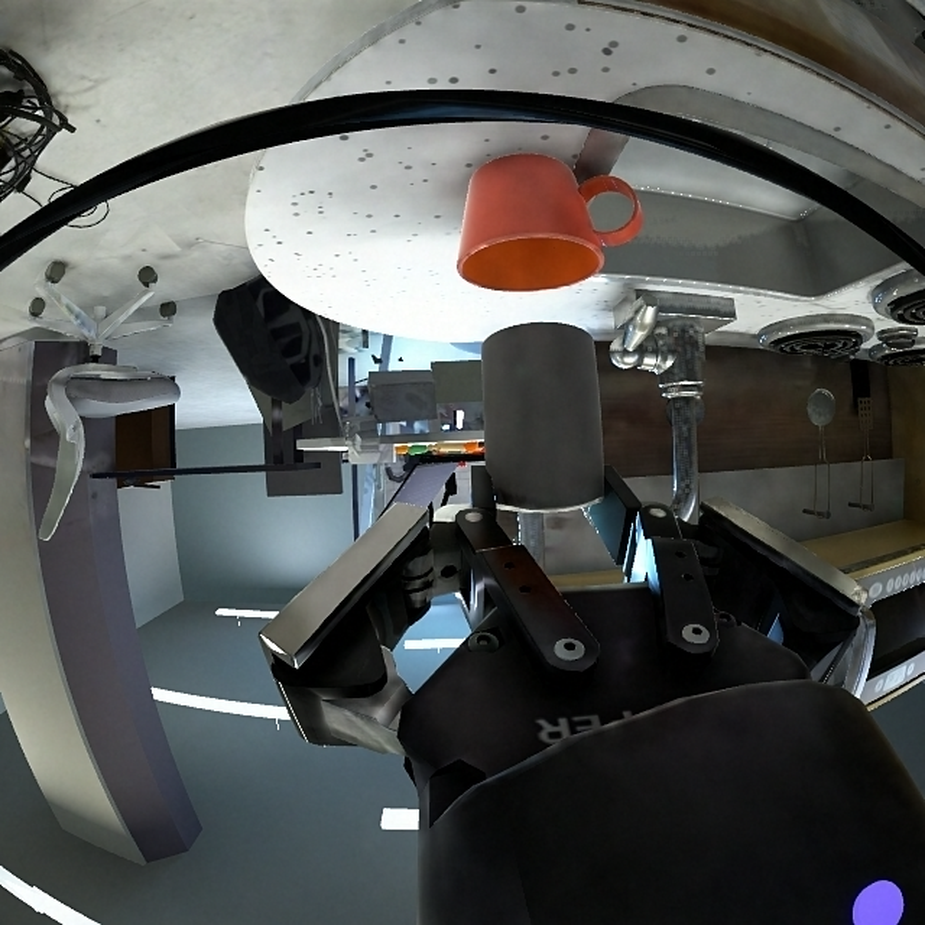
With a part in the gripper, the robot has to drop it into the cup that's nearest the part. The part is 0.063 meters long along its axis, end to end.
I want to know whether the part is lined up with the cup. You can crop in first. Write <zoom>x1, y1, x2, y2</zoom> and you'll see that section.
<zoom>360, 110, 840, 590</zoom>
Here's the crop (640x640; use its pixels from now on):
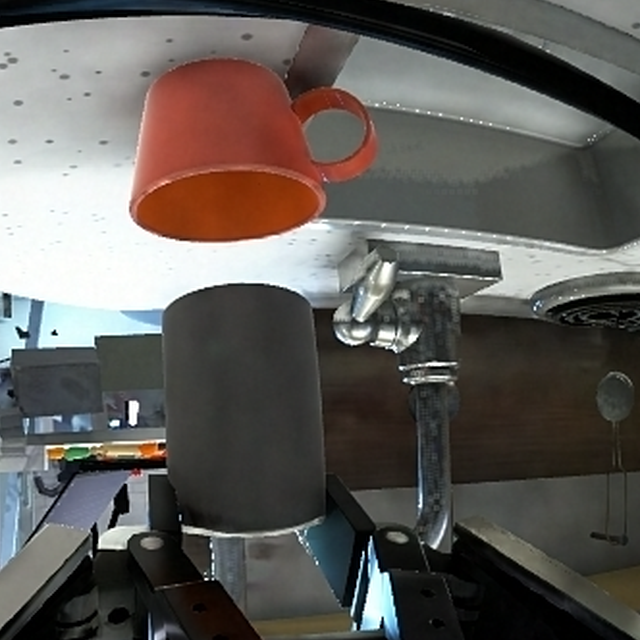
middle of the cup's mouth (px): (228, 210)
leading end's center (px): (236, 314)
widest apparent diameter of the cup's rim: 181 px
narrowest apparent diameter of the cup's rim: 70 px
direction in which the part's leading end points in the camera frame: [-0.02, -0.99, 0.15]
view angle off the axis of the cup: 67 degrees
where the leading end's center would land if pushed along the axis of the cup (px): (228, 211)
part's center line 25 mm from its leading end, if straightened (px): (242, 400)

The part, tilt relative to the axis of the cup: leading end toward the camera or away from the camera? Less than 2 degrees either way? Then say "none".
away

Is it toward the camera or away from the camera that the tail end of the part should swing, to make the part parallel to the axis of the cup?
away
